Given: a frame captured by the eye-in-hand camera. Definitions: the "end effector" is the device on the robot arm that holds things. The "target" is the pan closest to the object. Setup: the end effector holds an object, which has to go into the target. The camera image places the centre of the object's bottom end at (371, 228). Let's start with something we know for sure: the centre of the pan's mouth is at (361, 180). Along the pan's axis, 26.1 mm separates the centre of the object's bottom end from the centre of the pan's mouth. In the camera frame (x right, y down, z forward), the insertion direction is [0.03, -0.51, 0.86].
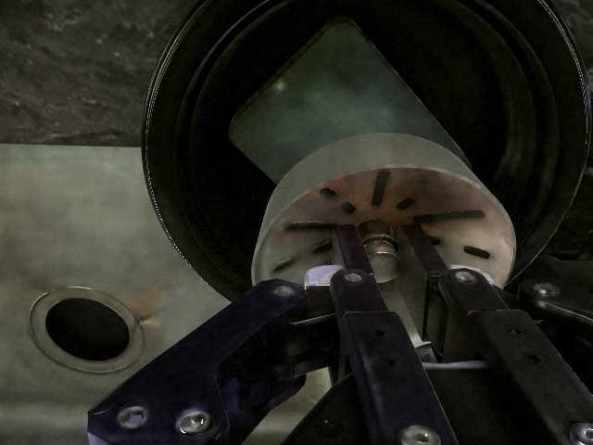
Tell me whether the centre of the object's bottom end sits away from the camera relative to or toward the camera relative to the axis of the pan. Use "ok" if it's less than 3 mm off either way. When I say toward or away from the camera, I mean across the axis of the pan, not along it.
Away
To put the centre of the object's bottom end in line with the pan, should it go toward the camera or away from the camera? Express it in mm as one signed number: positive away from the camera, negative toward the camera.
-6.7
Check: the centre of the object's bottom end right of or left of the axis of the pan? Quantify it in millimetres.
Right, 0.2 mm
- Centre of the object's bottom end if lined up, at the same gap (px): (368, 213)
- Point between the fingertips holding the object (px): (375, 252)
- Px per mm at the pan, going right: 2.5
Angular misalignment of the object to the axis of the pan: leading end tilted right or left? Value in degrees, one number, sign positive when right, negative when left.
-1
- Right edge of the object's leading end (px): (482, 206)
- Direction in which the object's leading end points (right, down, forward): [-0.03, -0.63, 0.78]
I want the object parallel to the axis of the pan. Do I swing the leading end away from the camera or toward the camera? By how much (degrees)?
Away, 9°
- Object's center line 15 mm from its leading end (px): (378, 257)
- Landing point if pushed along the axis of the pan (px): (365, 195)
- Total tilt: 9°
